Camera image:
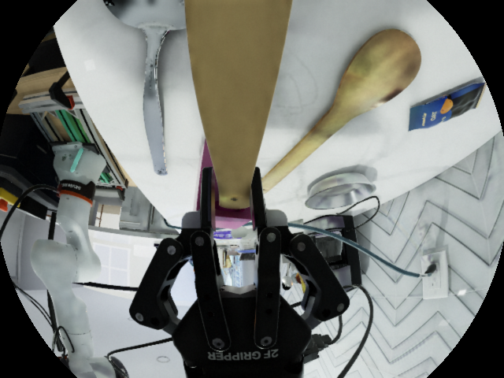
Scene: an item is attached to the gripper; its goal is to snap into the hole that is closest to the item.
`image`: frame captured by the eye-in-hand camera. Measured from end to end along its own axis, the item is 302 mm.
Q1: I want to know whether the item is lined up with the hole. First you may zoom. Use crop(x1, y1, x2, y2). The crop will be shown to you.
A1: crop(170, 100, 340, 270)
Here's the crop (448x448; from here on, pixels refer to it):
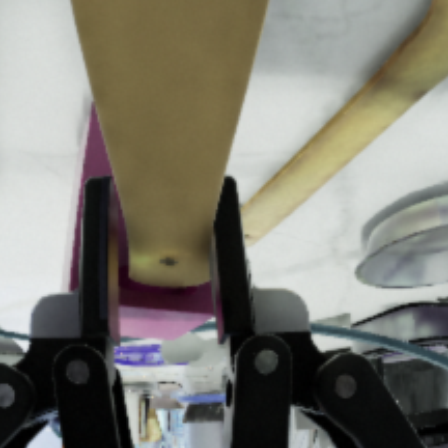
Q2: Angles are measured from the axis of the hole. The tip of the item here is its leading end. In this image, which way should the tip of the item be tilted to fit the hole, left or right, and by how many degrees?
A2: Left, 18 degrees
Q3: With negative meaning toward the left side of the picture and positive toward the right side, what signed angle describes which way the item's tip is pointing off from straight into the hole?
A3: +18°
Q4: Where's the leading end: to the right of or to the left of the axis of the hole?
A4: right
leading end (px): (170, 277)
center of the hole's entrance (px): (155, 280)
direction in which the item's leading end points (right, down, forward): [-0.08, 0.37, 0.92]
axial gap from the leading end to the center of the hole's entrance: 3.1 mm
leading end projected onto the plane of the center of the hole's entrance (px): (167, 280)
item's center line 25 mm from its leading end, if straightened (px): (198, 250)
